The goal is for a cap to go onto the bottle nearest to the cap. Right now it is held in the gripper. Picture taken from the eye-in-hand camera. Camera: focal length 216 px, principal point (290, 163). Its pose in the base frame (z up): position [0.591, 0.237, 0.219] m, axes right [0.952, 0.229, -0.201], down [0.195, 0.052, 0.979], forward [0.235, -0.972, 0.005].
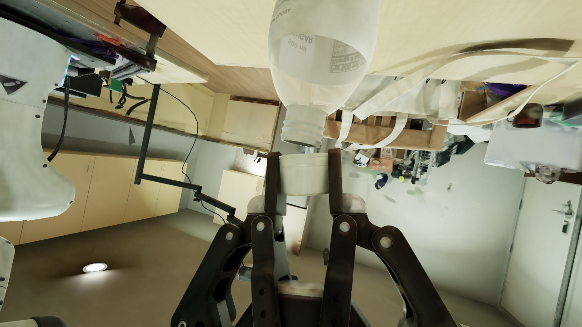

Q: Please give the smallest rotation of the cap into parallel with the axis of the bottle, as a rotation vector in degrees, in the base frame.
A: [5, -14, 0]

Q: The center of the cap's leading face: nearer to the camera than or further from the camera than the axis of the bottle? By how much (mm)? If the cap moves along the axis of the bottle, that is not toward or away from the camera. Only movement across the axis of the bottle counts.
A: Unclear from this view: probably between 15 mm nearer and 13 mm further. A closer look or another angle would help.

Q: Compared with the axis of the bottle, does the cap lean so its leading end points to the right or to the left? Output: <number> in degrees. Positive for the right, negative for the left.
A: -14

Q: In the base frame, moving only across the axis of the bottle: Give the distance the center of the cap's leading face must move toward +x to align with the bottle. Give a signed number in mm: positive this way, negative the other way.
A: -3

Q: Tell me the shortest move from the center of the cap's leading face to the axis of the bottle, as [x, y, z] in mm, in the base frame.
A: [-3.3, -4.0, 0.0]

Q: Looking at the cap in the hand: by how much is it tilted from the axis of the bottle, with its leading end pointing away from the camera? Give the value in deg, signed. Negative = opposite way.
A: 1

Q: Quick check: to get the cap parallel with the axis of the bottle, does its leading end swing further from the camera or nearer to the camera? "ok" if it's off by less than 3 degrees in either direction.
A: ok

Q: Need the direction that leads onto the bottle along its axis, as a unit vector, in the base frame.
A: [0.00, 0.00, -1.00]

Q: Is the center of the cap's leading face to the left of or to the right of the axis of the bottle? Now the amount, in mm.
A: Right, 4 mm

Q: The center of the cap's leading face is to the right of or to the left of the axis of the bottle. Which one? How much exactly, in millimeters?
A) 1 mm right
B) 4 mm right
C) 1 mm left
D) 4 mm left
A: B

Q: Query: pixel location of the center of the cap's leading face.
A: (304, 155)

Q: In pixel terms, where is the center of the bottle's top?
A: (300, 143)

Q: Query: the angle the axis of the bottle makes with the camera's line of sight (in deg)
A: 85 degrees

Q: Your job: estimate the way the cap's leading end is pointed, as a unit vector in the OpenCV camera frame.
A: [-0.05, -1.00, 0.03]

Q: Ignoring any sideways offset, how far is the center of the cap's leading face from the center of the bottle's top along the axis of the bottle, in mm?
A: 7 mm

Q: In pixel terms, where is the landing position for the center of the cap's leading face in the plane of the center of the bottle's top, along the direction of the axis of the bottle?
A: (306, 144)

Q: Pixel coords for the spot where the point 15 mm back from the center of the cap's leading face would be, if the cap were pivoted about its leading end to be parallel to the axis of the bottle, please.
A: (299, 179)

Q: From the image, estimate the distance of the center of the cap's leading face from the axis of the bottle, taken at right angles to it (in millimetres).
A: 5 mm
